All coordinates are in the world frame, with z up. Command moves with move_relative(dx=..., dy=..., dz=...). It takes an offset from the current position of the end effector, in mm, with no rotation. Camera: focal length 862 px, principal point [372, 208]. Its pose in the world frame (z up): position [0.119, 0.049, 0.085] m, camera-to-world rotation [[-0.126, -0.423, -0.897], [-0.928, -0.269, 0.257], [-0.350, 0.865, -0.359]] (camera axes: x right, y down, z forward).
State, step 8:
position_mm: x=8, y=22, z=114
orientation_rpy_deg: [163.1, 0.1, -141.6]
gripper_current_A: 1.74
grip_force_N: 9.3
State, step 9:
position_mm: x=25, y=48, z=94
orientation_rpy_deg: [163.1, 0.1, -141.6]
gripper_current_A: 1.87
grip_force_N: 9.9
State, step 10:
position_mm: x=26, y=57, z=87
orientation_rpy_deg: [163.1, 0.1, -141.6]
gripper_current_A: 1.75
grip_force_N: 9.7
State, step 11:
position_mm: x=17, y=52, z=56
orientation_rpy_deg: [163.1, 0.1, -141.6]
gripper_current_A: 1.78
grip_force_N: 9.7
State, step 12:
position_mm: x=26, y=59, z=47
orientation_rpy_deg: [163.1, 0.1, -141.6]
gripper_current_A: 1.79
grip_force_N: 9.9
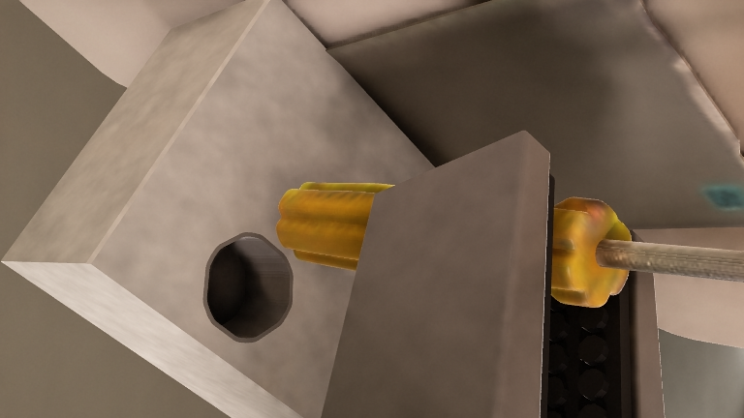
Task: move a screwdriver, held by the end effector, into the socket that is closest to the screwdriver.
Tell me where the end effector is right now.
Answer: x=26, y=59, z=47
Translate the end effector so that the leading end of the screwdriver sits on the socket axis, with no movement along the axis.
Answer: move_relative(dx=-7, dy=-5, dz=8)
